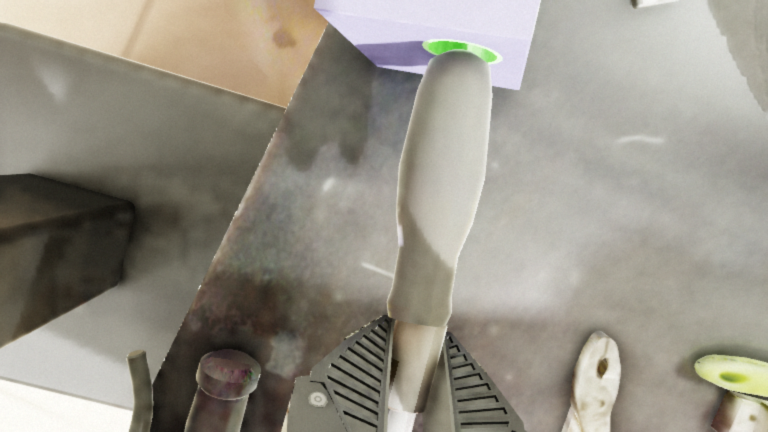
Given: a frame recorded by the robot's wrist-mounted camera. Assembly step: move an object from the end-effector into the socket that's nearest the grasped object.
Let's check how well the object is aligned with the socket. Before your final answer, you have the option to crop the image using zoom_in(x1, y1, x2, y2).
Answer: zoom_in(300, 0, 620, 320)
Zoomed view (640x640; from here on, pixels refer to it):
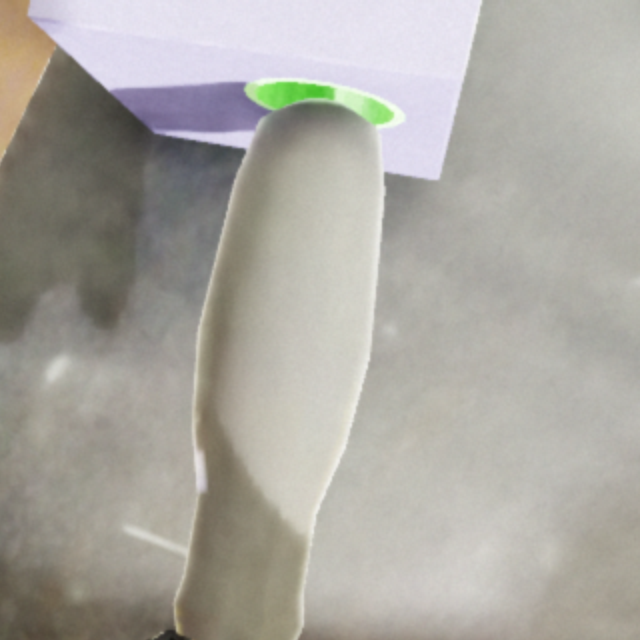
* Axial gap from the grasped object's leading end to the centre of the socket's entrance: 2.2 mm
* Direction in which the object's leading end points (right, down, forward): [0.21, -0.97, 0.10]
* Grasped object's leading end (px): (324, 114)
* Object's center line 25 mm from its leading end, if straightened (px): (296, 238)
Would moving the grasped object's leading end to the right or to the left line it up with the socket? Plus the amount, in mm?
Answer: Left, 0.6 mm
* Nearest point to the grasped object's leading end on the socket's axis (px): (321, 116)
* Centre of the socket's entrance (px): (323, 105)
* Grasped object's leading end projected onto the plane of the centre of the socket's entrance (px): (326, 103)
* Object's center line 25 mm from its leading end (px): (300, 232)
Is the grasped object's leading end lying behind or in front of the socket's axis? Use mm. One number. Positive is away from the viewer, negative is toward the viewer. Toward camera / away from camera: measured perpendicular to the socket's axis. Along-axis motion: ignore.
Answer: -1.9
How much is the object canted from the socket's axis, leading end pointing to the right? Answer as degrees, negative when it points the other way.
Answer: -1
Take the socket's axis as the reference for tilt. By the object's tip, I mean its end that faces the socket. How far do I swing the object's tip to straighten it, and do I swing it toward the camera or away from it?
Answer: 13°, toward the camera
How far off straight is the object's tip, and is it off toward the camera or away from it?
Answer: 13°, away from the camera
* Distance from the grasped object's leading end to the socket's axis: 2.0 mm
